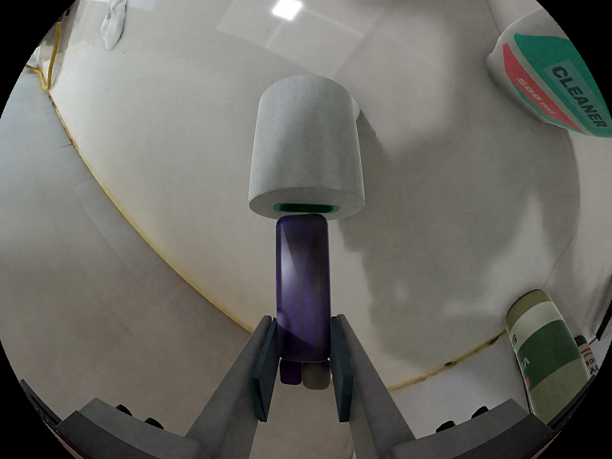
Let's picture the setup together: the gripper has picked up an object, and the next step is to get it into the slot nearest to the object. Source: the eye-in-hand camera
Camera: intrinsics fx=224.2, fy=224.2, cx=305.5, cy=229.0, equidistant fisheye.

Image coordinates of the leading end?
(301, 215)
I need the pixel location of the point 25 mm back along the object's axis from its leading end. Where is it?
(302, 270)
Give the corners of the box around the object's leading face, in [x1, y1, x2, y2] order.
[279, 211, 324, 218]
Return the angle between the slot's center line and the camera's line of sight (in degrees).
73
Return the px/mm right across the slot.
2.3
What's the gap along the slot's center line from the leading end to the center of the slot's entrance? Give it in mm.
2 mm
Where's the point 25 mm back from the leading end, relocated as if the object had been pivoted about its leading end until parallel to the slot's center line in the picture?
(301, 270)
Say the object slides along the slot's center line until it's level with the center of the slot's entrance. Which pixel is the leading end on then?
(301, 210)
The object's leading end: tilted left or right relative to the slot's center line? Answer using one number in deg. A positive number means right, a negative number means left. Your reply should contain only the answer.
-1
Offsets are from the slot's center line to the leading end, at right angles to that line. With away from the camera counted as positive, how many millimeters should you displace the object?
-3 mm
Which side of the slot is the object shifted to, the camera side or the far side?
The far side, 3 mm.
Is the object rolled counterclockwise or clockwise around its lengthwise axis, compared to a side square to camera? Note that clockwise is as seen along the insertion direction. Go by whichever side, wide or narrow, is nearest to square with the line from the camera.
Counterclockwise
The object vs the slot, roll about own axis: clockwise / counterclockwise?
Counterclockwise
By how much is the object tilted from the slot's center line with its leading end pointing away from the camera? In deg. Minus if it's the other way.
1
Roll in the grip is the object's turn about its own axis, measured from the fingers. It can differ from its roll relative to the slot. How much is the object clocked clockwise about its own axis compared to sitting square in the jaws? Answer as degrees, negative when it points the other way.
-10
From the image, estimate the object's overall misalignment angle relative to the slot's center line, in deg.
1
